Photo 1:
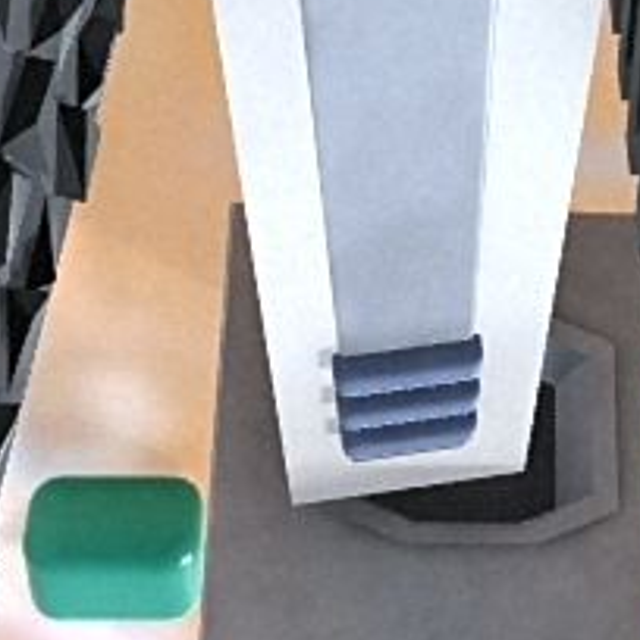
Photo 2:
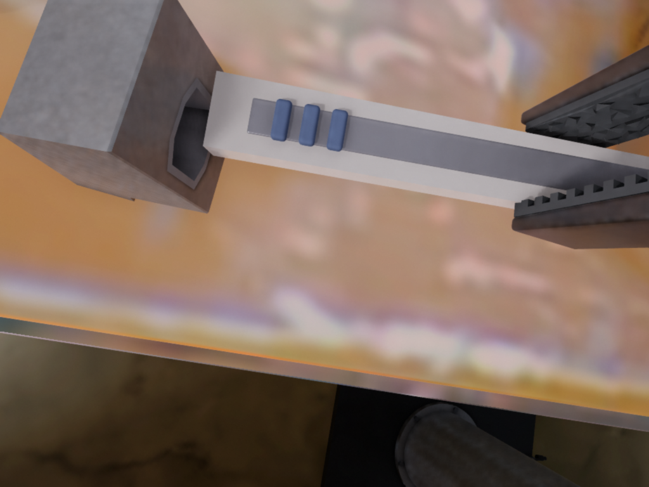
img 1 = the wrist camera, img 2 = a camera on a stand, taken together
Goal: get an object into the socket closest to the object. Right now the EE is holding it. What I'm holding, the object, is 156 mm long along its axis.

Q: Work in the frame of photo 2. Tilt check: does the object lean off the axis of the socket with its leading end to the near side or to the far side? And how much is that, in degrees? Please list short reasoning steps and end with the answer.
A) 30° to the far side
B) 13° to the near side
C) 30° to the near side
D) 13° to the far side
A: If it were straight, the object would be seen about 61° from end-on
It's seen about 74° from end-on
Its rear end leans 74 - 61 = 13° to the far side, so its leading end points to the near side
So: B

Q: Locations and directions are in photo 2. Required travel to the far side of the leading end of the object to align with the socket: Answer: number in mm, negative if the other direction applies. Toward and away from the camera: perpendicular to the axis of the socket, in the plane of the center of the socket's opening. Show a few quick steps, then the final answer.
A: Leading end at (214, 115), socket at (195, 136)
Gap along the axis ≈ 4.0 mm
Pushed straight in, it lands at (200, 112)
Its miss has a component of 3.7 px to the far side
Scale that way ≈ 2.08 px/mm
Offset = 3.7 / 2.08 = 1.8 mm
So: -1.8

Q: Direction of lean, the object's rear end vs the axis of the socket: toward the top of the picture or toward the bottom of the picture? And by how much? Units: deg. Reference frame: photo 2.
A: down, 1°

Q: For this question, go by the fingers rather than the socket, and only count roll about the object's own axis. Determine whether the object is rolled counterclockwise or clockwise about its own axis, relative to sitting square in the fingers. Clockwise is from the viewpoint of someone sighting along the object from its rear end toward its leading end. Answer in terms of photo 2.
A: counterclockwise
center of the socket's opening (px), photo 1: (471, 422)
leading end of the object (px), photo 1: (401, 426)
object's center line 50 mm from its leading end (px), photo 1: (394, 166)
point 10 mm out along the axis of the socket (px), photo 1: (483, 410)
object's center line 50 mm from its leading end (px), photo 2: (403, 149)
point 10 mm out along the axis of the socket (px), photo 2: (230, 141)
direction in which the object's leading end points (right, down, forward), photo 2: [-0.99, -0.17, -0.02]
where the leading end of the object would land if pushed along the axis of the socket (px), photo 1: (399, 430)

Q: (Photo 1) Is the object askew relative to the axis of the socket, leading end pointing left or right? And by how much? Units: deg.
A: right, 4°

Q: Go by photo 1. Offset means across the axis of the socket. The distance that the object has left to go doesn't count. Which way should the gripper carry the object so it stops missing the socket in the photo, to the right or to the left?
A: It should carry it to the right.
